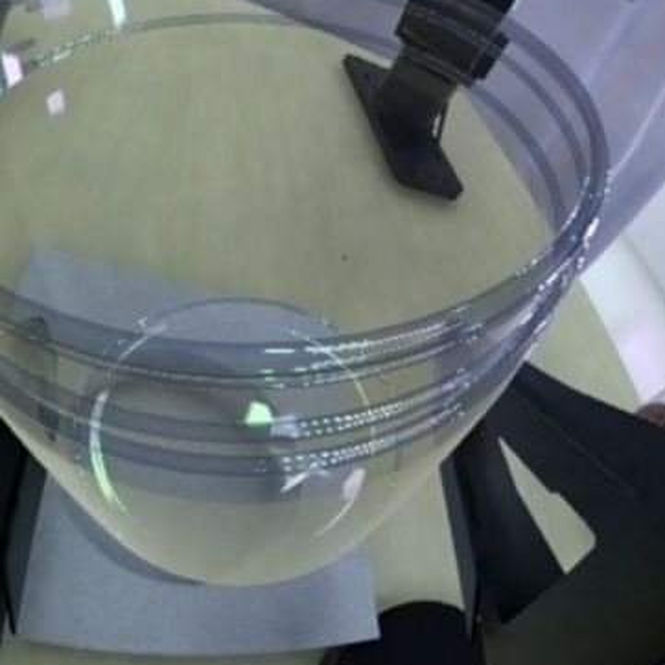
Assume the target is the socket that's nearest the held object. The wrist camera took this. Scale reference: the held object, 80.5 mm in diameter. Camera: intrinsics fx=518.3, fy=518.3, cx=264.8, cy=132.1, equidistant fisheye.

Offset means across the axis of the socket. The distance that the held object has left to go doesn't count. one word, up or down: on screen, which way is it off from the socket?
down
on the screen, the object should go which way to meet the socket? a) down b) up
b
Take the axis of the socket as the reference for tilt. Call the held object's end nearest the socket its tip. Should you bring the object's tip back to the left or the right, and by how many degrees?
The left, 21.9°
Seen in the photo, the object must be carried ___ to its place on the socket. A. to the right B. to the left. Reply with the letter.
B
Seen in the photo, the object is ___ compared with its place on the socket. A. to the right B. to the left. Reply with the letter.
A
